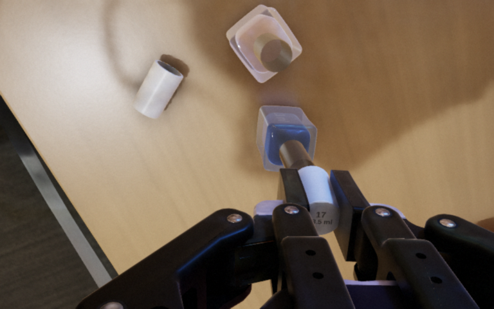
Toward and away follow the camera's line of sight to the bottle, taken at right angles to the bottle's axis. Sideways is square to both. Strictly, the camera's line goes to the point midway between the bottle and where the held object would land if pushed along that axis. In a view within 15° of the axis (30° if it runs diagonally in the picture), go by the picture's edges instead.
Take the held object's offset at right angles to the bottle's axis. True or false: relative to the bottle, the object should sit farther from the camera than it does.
False

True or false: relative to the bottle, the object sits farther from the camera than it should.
True

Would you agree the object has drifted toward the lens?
No

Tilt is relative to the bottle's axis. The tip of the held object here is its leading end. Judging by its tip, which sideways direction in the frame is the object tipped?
Right

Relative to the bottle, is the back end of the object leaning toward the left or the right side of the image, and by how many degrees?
Toward the left side, 7 degrees

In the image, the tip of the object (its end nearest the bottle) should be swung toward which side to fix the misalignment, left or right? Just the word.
left

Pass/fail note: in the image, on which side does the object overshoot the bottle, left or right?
Right
